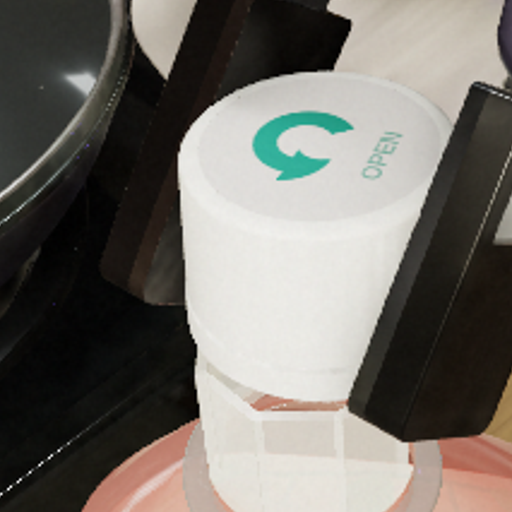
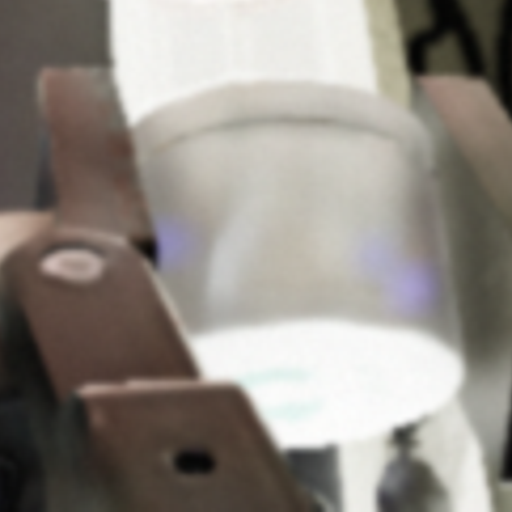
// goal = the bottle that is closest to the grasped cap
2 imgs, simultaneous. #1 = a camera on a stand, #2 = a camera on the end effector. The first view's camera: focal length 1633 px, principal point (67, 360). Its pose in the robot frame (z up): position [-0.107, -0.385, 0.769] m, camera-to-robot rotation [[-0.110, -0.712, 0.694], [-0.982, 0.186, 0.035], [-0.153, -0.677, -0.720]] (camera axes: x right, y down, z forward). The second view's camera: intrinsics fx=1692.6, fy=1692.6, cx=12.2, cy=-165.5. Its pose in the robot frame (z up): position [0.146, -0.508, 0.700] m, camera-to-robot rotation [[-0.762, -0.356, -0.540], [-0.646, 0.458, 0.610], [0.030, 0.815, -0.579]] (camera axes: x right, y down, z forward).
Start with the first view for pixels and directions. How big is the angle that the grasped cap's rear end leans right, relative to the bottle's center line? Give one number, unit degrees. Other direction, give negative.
2
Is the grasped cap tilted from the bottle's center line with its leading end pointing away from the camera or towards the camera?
Towards
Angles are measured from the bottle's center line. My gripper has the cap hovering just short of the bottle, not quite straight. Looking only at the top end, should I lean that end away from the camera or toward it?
Toward the camera.
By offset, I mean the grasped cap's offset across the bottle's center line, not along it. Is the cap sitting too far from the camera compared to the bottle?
Yes
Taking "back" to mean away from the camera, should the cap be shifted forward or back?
forward
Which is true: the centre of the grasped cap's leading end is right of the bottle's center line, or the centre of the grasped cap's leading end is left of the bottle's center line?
Right
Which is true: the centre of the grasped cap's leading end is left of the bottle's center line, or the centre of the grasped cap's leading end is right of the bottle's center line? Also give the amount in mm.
3 mm right
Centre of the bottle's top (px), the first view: (301, 341)
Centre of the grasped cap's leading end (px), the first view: (321, 307)
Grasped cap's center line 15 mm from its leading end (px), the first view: (319, 204)
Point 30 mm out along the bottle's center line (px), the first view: (286, 145)
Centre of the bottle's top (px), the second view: (248, 132)
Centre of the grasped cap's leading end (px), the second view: (268, 159)
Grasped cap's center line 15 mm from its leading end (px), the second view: (285, 305)
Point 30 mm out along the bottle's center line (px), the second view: (285, 437)
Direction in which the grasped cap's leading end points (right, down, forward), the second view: [-0.01, -0.77, 0.64]
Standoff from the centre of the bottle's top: 4 mm
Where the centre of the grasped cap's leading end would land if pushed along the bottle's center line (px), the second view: (263, 119)
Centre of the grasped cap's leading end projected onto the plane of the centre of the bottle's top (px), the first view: (323, 332)
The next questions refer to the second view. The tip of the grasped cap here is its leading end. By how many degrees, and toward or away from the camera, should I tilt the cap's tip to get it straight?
4 degrees, toward the camera.
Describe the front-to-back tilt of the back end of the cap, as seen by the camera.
Leaning toward the camera
